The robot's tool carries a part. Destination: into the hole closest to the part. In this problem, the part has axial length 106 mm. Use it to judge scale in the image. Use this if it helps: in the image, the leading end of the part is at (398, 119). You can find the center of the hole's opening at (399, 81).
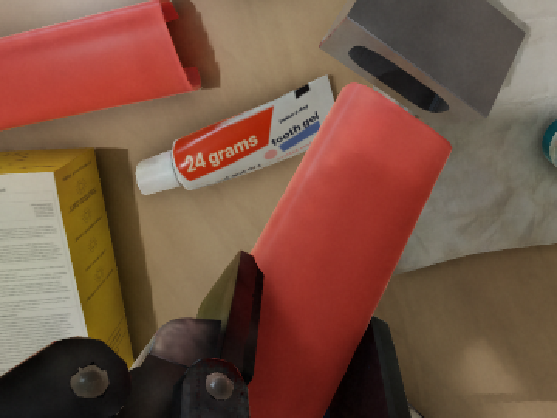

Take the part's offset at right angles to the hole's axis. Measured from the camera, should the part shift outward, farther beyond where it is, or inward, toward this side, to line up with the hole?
Outward
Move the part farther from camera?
Yes
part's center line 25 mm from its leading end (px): (365, 183)
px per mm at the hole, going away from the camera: 1.0
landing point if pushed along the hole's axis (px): (420, 77)
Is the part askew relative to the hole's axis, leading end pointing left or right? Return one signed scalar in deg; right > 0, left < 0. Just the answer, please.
0
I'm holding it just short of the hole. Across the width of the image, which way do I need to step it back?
To the left.
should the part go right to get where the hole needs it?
no
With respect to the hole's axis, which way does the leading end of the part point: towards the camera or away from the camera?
away
